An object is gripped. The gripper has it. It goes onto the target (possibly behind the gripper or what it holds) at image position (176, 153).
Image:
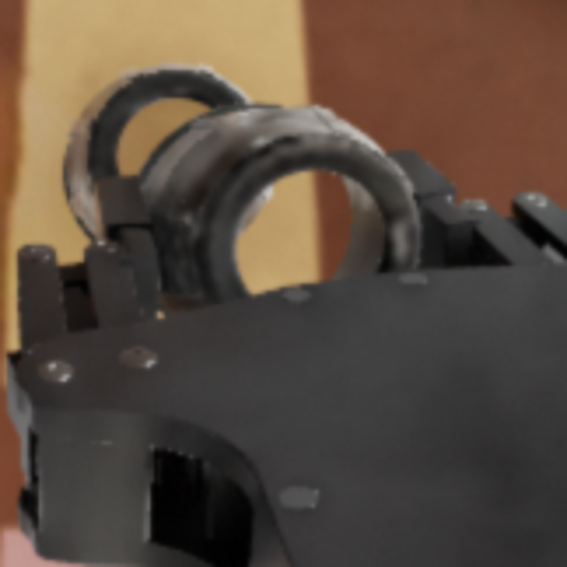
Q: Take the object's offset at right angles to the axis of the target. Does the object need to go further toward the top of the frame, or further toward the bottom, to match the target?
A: Further toward the top
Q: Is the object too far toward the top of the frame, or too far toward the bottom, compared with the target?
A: Too far toward the bottom
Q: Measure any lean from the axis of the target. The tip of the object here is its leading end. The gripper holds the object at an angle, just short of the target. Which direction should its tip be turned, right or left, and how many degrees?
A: Right, 5 degrees
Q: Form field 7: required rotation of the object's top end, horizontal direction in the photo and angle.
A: Left, 5°
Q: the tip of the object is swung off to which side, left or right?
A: left
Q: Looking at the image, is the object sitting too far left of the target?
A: No
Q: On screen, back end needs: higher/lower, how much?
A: Higher, 7°
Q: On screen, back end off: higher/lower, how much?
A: Lower, 7°
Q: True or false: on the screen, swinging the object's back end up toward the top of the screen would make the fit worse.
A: False
